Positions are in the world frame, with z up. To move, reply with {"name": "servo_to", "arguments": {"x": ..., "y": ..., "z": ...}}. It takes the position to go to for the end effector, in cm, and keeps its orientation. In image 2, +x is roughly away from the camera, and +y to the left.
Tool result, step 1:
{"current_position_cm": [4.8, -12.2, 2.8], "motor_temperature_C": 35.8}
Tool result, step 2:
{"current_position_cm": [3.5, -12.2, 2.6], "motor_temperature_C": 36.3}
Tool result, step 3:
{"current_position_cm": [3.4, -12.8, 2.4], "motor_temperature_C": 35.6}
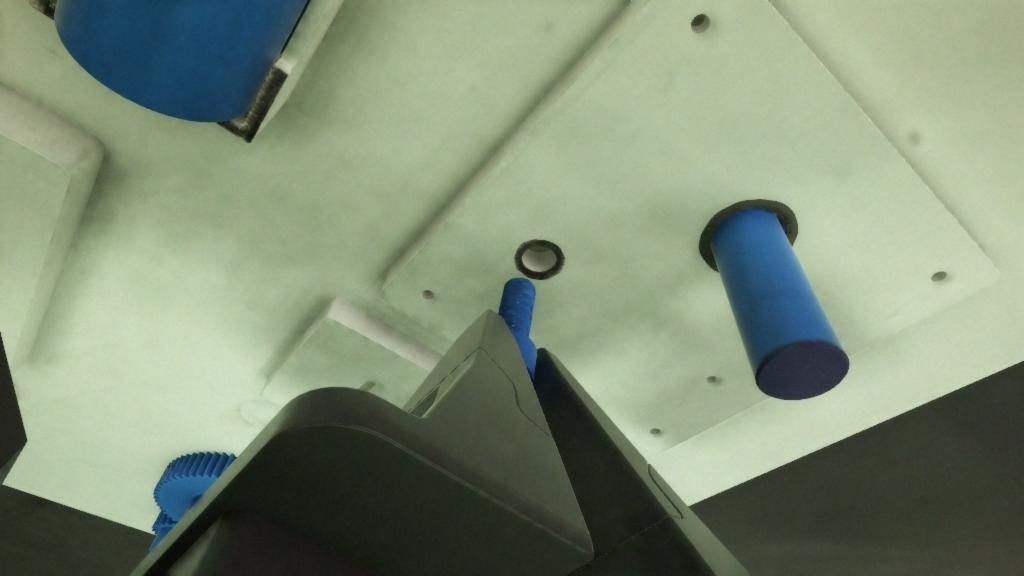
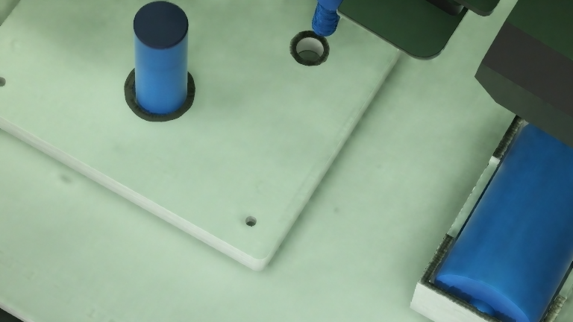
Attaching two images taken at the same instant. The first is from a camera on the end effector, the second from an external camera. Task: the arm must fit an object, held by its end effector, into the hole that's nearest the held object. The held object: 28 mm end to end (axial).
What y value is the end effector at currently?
-12.8 cm
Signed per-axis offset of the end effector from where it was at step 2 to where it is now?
[-0.1, -0.6, -0.2]
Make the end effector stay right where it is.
{"name": "servo_to", "arguments": {"x": 3.4, "y": -12.8, "z": 2.4}}
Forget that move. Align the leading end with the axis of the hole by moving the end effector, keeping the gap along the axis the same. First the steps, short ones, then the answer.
Now at [3.4, -12.8, 2.4]
Move by [-0.4, 0.3, 0.0]
x: 3.4 - 0.4 = 3.0
y: -12.8 + 0.3 = -12.5
z: 2.4 + 0.0 = 2.4
Answer: {"name": "servo_to", "arguments": {"x": 3.0, "y": -12.5, "z": 2.4}}
